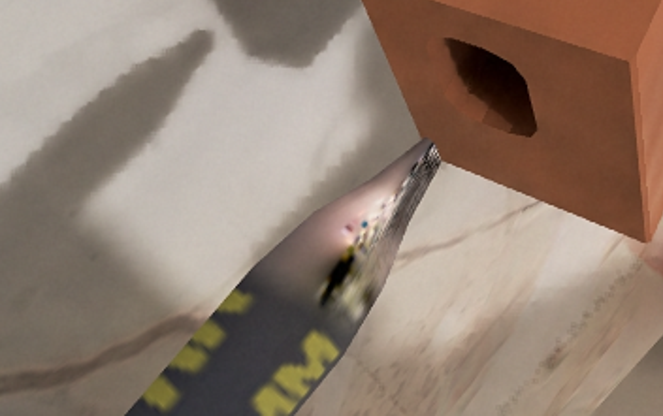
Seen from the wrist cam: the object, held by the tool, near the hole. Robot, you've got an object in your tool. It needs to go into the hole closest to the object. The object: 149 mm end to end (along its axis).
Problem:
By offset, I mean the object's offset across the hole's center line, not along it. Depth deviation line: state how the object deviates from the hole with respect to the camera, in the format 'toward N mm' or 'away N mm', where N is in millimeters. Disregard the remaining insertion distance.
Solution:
away 8 mm

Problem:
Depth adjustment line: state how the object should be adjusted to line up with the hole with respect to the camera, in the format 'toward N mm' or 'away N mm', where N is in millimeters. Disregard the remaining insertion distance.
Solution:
toward 8 mm

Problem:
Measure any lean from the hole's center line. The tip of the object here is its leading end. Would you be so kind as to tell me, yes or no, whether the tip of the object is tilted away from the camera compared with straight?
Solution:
No

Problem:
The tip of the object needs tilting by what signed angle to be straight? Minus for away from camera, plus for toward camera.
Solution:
-4°

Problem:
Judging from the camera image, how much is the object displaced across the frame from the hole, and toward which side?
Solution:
1 mm toward the left

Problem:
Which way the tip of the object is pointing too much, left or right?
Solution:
It points too much to the right.

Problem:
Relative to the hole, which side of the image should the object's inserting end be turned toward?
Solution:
Left

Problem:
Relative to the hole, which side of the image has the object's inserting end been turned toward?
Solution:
Right
